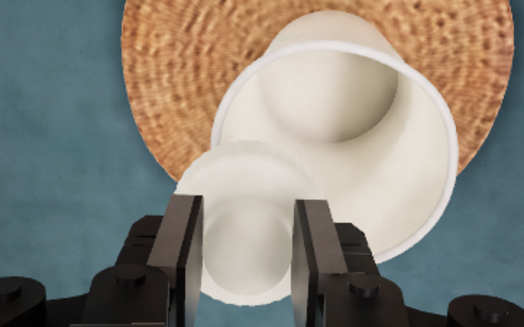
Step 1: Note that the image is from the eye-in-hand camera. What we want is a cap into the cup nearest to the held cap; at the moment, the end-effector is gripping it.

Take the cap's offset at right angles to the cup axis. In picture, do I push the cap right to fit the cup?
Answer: Yes
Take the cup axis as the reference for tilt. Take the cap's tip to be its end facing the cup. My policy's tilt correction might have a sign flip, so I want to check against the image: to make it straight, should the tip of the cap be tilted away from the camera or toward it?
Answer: The tip should be tilted toward the camera.
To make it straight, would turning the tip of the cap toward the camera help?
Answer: Yes
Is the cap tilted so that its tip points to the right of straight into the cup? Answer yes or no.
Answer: no
